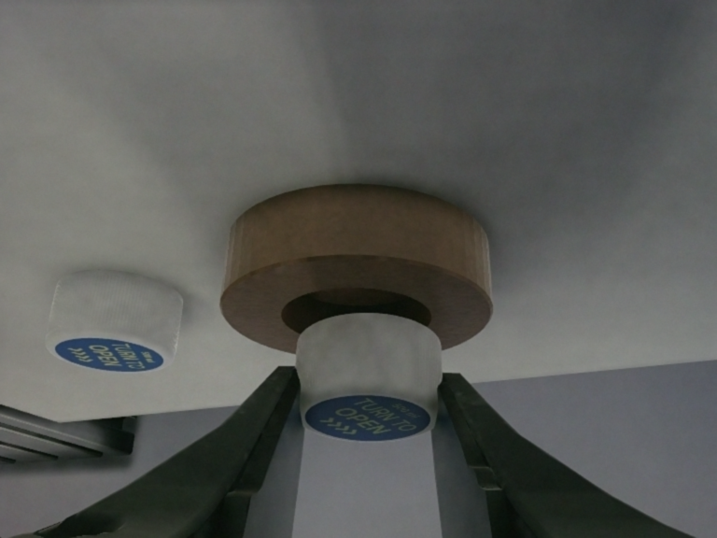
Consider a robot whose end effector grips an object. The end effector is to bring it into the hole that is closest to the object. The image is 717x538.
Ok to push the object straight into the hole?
No. Tilt the object's tail end 7° away from the camera, pivoting on its leading end. Shift the object 3 mm left and 4 mm towards the camera. Then slide it straight in.
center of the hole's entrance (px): (356, 318)
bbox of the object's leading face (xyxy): [297, 312, 441, 377]
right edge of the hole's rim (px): (431, 320)
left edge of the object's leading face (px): (297, 345)
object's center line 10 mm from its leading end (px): (368, 392)
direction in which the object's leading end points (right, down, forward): [0.02, -0.84, 0.55]
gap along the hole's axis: 5 mm
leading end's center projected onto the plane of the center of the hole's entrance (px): (369, 326)
